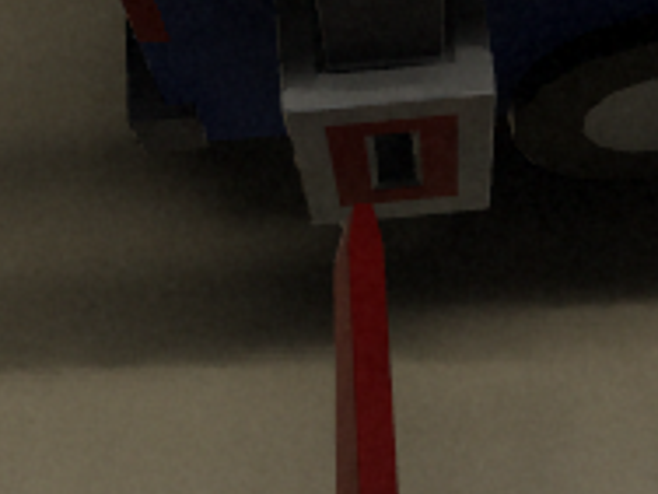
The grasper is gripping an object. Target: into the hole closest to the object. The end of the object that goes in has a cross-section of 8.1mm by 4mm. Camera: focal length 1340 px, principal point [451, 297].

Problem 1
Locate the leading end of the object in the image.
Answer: [358, 212]
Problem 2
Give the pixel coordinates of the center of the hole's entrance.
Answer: [395, 162]
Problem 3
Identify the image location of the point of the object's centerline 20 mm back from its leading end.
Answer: [360, 387]
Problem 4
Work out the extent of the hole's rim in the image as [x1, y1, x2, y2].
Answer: [369, 133, 418, 188]
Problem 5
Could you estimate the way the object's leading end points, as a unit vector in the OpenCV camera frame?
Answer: [-0.04, -0.95, 0.32]
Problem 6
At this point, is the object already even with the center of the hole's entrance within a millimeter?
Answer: no
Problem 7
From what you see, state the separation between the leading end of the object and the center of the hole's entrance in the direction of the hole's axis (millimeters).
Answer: 6
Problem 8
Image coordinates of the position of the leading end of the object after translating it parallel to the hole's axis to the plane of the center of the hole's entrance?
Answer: [354, 164]
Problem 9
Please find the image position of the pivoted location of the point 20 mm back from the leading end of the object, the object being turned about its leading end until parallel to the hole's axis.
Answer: [371, 386]
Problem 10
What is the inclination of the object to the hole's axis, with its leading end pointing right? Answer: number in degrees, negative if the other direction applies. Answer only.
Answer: +3.4
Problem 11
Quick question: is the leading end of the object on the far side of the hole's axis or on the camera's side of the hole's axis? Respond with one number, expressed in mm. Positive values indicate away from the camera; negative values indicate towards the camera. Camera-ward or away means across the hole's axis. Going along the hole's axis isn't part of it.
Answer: 0
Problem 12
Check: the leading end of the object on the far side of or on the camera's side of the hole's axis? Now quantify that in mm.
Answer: 0 mm
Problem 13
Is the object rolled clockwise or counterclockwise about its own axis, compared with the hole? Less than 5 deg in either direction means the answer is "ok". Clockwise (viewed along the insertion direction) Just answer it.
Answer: clockwise
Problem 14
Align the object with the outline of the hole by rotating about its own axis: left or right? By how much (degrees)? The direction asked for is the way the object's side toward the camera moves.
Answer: 15.5 deg left
